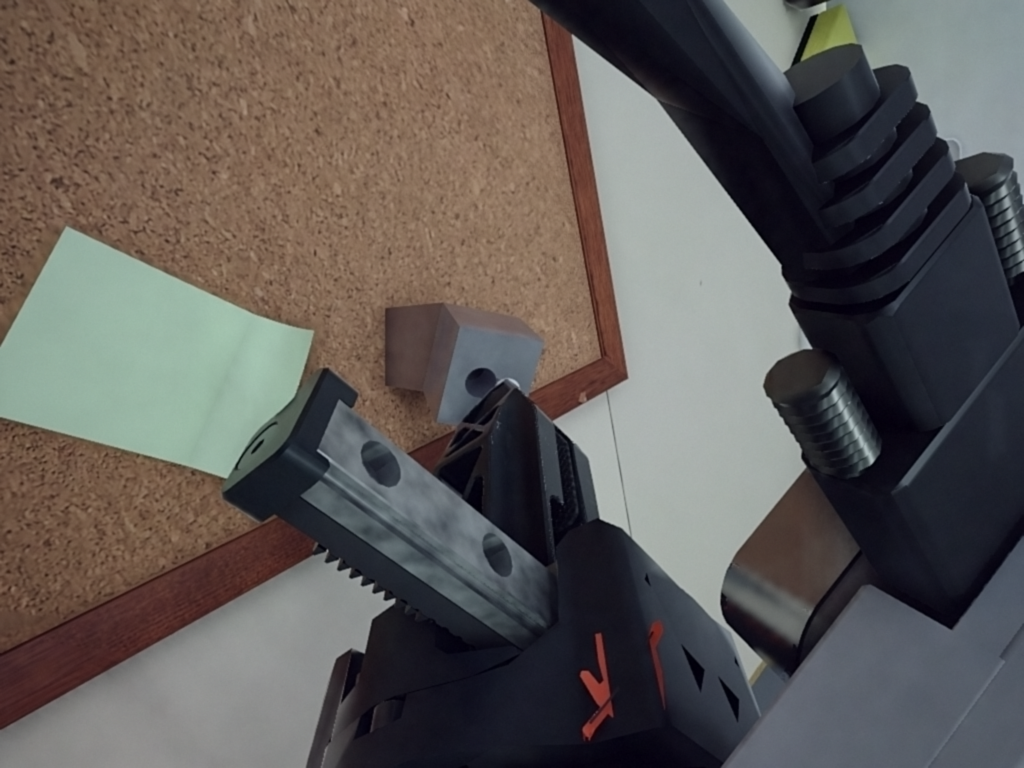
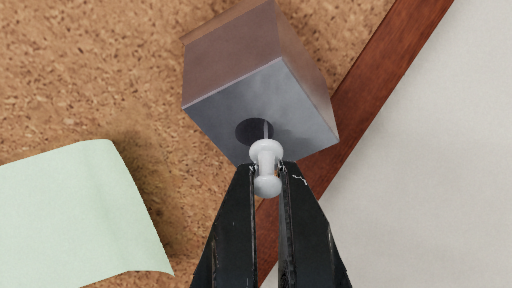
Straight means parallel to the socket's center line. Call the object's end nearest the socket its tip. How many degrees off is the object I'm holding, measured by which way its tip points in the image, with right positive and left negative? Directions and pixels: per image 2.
3°
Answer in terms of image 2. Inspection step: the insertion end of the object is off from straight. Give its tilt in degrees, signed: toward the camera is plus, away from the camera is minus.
-2°
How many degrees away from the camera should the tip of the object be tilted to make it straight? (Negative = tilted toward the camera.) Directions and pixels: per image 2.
-2°
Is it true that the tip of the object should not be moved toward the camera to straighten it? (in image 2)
No
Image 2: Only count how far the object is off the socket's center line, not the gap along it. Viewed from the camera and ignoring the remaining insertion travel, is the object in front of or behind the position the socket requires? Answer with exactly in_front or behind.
in_front
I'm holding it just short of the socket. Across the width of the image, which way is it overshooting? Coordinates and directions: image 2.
To the right.
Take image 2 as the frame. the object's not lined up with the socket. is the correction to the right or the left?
to the left
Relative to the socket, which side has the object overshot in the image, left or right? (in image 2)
Right
